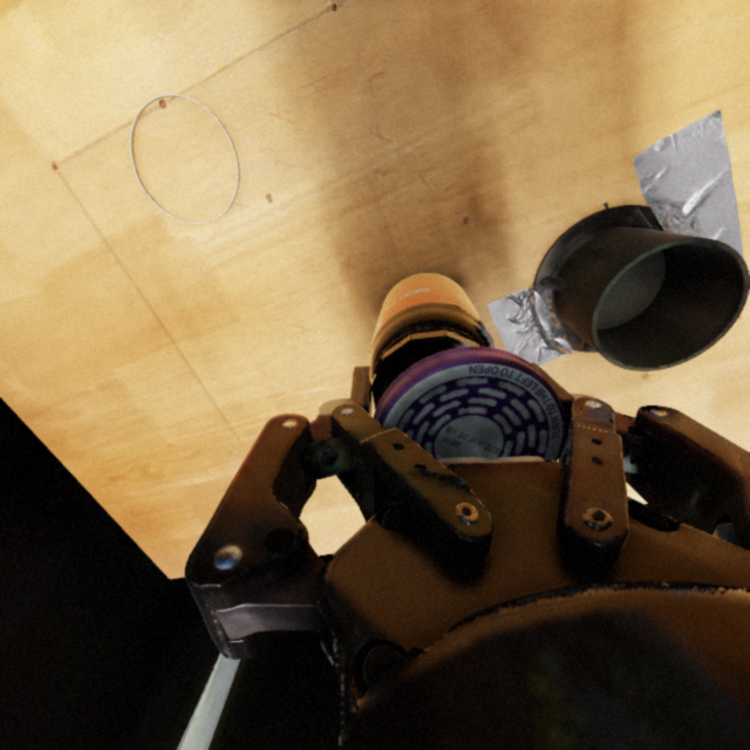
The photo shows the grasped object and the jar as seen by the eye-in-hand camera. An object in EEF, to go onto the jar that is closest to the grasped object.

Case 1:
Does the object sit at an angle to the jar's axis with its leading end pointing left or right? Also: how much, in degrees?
Left, 7°
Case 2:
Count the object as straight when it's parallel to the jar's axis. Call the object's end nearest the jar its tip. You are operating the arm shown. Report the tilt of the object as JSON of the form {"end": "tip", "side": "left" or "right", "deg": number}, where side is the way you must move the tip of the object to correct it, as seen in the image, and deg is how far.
{"end": "tip", "side": "right", "deg": 7}
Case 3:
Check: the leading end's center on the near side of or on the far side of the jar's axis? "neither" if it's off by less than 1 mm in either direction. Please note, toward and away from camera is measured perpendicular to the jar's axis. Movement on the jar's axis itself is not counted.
Near side
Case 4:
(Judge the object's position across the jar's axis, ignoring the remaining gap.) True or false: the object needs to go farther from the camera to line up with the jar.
True
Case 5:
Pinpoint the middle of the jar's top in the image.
(434, 394)
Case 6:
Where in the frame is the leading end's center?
(463, 432)
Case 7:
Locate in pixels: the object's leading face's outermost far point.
(473, 500)
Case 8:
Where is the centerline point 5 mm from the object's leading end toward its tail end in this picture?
(466, 440)
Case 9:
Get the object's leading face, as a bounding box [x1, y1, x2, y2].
[371, 345, 556, 502]
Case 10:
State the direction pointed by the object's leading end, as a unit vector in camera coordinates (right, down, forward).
[-0.01, -0.41, 0.91]
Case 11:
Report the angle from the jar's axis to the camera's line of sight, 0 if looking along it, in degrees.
30°
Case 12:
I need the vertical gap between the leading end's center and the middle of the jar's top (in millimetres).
38.8 mm
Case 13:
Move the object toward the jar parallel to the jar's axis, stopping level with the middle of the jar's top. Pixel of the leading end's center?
(452, 382)
